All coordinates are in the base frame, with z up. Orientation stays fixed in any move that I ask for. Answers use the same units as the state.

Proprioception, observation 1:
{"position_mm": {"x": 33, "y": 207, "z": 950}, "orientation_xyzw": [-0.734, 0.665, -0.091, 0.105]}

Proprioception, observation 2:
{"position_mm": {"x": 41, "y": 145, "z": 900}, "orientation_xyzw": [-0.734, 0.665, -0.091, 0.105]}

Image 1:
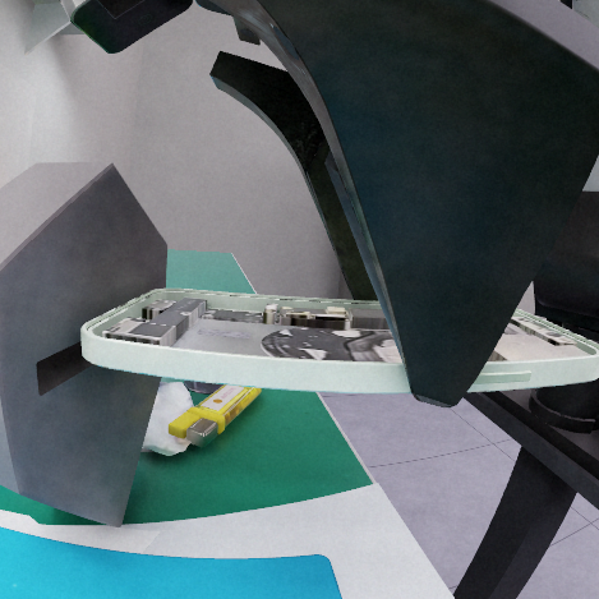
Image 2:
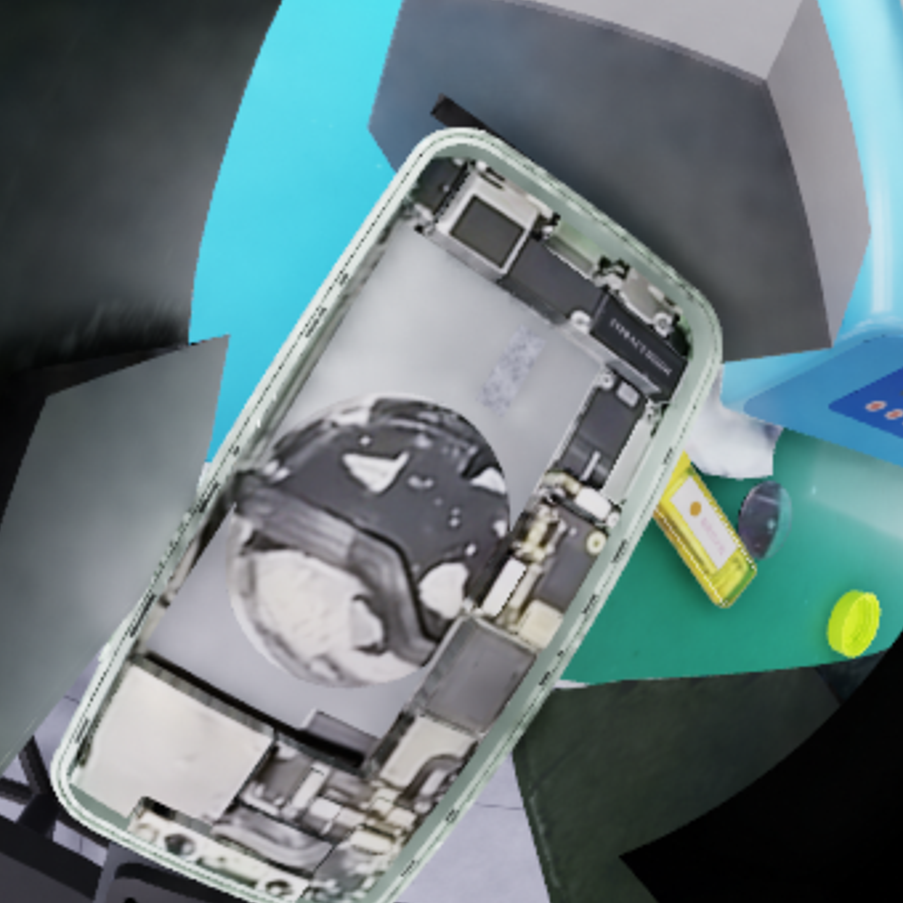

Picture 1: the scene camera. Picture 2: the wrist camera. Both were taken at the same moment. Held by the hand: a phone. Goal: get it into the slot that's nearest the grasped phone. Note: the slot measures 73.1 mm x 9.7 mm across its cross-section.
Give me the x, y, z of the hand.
{"x": 41, "y": 145, "z": 900}
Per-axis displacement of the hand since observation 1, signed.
{"x": 8, "y": -62, "z": -50}
